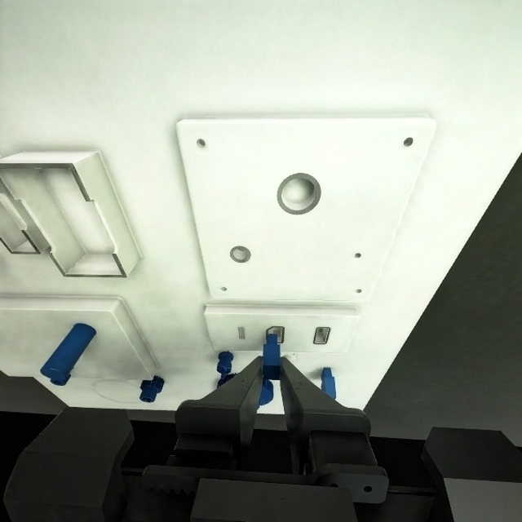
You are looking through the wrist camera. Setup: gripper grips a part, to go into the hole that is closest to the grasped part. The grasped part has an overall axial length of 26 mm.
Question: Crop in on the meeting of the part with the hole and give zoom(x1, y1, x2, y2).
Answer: zoom(230, 320, 330, 420)
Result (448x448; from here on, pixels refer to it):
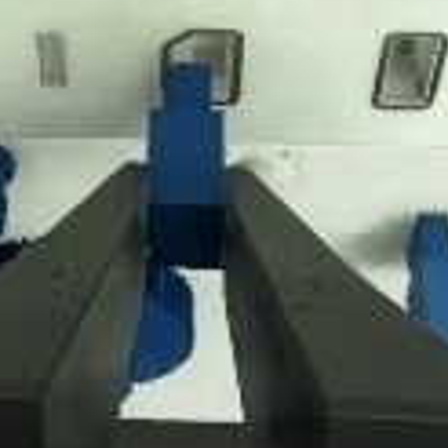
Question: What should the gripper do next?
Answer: Move the part 2.4 mm right and 1.6 mm to the far side. Then guide it straight in.
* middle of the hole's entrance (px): x=201, y=68
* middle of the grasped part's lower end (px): x=188, y=90
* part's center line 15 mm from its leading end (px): x=186, y=170
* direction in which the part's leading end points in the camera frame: [0.05, -0.63, 0.77]
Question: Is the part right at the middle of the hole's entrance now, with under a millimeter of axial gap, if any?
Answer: no
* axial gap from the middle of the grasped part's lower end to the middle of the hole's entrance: 5.5 mm
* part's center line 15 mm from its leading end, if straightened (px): x=188, y=169
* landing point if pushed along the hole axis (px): x=188, y=63
